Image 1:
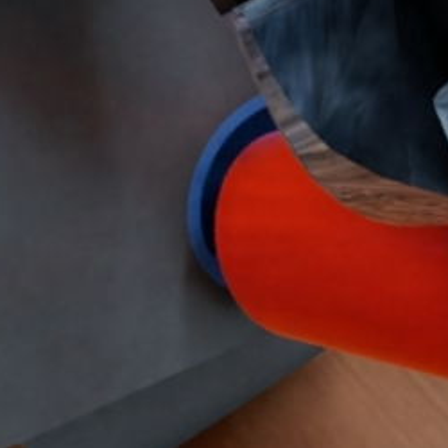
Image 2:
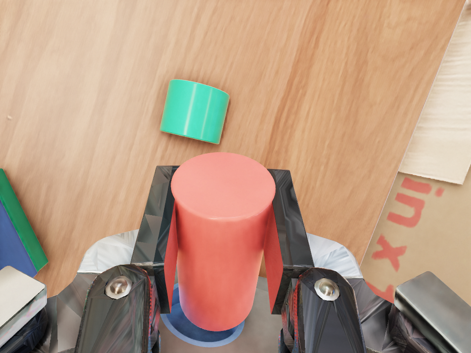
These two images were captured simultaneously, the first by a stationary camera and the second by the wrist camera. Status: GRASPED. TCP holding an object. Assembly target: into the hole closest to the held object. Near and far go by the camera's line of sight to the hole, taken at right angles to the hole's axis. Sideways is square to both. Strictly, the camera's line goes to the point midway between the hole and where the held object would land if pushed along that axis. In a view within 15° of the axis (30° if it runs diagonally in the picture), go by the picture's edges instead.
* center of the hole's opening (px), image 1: x=284, y=194
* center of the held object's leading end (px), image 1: x=296, y=230
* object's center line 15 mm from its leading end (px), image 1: x=382, y=230
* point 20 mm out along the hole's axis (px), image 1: x=383, y=244
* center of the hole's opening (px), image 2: x=203, y=309
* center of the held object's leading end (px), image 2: x=216, y=295
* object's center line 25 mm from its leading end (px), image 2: x=219, y=257
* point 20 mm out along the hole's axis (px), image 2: x=215, y=270
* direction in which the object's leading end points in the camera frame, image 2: [-0.07, 0.77, 0.63]
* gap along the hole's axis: 7.2 mm
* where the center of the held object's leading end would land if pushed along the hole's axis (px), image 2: x=212, y=308
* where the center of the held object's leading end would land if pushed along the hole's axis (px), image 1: x=266, y=213

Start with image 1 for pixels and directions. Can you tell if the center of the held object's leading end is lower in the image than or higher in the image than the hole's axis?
lower

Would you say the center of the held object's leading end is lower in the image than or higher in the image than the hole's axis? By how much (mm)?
4.0 mm lower

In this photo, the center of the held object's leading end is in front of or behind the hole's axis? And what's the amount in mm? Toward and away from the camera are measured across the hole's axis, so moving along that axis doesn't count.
1.4 mm in front

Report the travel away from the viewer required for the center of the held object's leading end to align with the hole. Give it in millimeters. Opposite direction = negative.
1.4

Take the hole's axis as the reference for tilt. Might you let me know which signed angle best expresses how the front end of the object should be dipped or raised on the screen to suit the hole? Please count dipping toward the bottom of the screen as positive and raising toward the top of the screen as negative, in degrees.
-21°

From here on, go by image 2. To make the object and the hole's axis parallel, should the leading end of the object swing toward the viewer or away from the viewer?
toward

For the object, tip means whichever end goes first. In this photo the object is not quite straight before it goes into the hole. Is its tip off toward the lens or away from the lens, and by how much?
Away from the lens, 21°
